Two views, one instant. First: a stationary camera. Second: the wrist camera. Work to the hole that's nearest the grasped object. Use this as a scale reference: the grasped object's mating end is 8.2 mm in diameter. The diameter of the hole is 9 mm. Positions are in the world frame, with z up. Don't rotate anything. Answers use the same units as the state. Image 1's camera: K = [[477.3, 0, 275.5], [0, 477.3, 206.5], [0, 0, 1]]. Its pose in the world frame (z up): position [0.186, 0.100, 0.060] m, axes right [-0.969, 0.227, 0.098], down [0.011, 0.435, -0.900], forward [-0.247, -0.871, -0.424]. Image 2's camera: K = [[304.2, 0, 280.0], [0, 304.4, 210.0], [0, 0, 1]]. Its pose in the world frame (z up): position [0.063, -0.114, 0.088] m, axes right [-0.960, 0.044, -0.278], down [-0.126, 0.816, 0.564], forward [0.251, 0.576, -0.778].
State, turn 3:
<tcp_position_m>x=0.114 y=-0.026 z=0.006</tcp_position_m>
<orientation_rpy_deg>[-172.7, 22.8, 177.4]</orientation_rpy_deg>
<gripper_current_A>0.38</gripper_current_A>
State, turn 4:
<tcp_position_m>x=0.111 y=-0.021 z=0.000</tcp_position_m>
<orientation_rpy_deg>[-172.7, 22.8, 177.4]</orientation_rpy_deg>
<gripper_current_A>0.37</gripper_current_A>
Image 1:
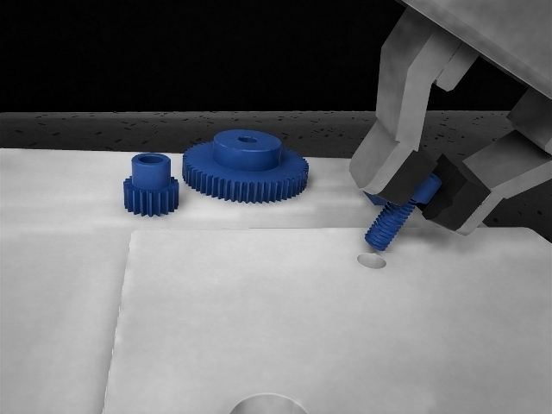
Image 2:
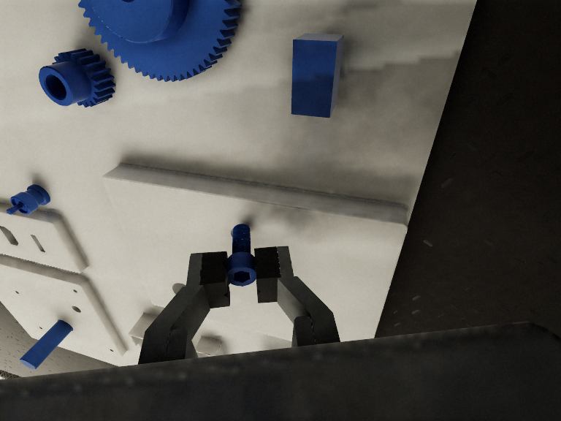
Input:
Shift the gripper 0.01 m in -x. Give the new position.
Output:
x=0.101 y=-0.021 z=0.000
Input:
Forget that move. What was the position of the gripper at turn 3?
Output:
x=0.114 y=-0.026 z=0.006
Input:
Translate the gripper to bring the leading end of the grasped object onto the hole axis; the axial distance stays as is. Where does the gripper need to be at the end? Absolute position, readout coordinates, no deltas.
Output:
x=0.114 y=-0.015 z=0.000
